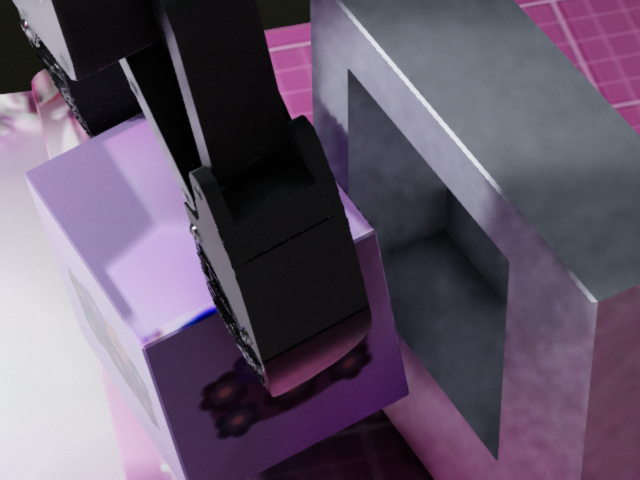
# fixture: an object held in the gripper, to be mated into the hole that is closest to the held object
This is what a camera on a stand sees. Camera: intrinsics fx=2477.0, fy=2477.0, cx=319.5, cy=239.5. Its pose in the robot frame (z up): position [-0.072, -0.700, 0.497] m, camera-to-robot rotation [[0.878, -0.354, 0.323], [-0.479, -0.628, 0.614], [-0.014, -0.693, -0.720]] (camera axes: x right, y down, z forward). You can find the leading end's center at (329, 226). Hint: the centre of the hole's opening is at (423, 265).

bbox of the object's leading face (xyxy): [243, 58, 413, 393]
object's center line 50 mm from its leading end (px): (150, 321)
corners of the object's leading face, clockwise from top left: (243, 58), (380, 228), (413, 393), (284, 225)
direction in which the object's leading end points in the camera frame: [0.86, -0.46, 0.21]
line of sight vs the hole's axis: 69 degrees
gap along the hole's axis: 7.8 mm
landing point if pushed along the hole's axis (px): (356, 215)
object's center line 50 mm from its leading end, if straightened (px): (145, 300)
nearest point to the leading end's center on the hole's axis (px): (394, 277)
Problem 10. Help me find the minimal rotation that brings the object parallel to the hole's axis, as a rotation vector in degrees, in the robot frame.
[0, 9, 0]
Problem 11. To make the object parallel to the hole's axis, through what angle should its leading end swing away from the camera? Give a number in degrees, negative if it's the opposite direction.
6
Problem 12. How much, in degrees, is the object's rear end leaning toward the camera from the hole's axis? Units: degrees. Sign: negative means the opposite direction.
-6
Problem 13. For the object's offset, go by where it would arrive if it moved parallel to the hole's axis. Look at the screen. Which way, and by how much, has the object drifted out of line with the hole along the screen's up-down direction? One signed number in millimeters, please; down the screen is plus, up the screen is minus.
-17.1 mm
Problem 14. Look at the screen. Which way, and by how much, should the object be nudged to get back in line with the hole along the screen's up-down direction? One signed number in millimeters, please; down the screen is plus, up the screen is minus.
+17.1 mm
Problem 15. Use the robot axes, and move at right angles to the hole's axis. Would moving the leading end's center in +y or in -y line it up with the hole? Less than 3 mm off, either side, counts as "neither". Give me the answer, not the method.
-y
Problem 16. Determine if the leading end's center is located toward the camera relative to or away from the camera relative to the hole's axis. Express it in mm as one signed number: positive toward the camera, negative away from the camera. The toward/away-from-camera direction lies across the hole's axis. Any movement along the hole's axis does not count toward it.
-29.4
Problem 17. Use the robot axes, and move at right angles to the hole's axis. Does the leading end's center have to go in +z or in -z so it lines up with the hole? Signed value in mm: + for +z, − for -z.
11.7
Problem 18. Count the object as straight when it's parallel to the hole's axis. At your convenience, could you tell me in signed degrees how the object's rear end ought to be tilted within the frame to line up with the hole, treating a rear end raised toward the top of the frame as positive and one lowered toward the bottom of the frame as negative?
+6°
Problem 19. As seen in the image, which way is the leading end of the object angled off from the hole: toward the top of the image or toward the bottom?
top
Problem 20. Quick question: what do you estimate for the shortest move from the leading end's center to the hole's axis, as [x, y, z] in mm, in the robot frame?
[0.0, -32.0, 11.7]
